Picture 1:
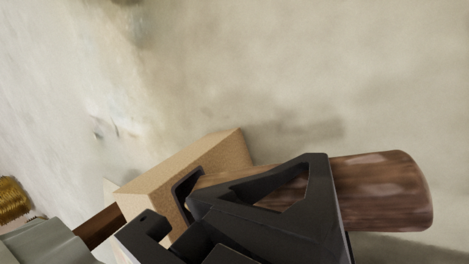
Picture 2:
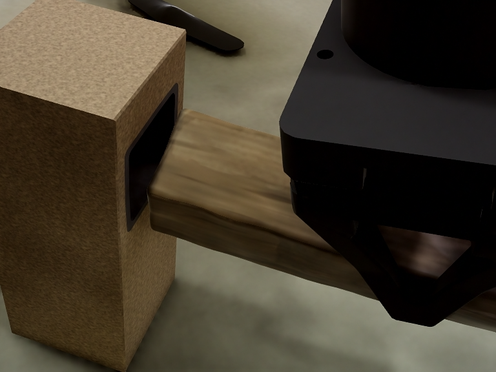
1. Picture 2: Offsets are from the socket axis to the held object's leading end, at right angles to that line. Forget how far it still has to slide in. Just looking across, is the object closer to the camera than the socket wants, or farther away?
closer
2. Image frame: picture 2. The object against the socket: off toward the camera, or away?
toward the camera
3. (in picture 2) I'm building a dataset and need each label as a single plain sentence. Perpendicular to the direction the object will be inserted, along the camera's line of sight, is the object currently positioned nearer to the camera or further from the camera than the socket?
It is positioned nearer to the camera.
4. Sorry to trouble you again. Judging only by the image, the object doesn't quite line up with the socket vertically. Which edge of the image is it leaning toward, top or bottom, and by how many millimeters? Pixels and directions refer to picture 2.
Bottom, 3.0 mm
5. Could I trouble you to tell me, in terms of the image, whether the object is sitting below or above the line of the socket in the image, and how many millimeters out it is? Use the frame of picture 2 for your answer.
Below, 3.0 mm
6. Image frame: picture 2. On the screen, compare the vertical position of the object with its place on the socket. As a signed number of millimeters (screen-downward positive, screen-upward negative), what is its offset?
+3.0 mm
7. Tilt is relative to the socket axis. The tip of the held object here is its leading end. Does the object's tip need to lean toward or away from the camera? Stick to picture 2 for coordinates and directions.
It needs to lean away from the camera.
